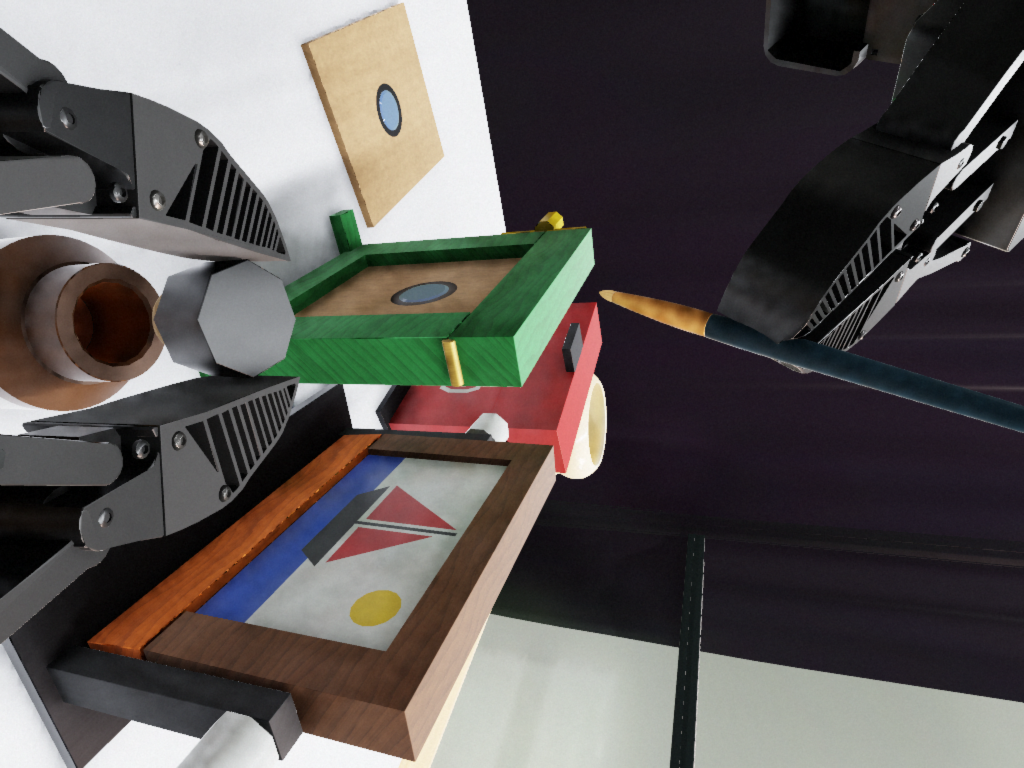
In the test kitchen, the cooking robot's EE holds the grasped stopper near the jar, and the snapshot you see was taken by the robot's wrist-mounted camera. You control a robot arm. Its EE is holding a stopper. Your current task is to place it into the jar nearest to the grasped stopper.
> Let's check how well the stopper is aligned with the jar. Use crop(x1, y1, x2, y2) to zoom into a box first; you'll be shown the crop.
crop(0, 180, 280, 460)
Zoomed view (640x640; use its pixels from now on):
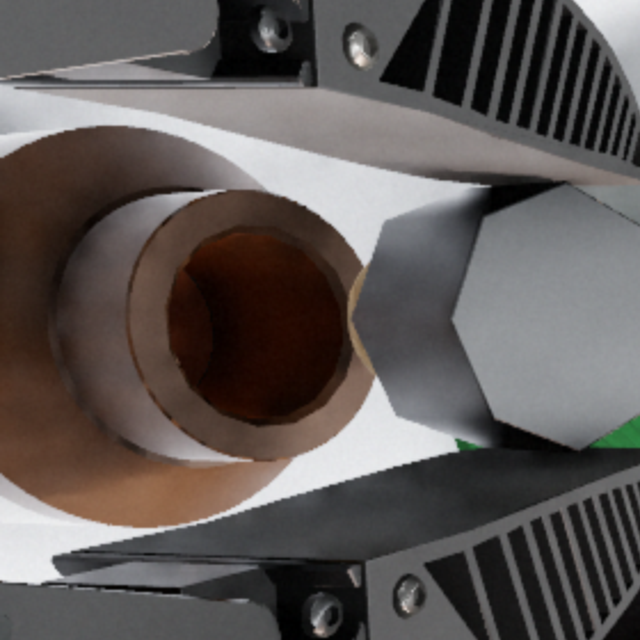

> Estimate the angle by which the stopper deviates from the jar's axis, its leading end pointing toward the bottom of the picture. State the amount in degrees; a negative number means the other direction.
-0.6

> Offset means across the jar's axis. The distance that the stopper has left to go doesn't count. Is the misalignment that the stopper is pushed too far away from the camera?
Yes

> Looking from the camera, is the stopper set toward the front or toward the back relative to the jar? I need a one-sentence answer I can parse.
It is set toward the back.

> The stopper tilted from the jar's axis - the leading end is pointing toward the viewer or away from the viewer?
away

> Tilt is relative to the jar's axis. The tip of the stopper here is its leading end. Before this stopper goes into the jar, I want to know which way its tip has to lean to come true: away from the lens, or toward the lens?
Toward the lens
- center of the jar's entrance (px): (266, 326)
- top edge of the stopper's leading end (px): (412, 240)
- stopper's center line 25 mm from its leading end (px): (551, 318)
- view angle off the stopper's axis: 34.5 degrees
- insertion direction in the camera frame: [-0.94, -0.01, 0.34]
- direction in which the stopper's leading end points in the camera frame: [-0.89, -0.04, 0.46]
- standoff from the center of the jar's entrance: 14.2 mm
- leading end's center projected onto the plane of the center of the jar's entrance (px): (337, 321)
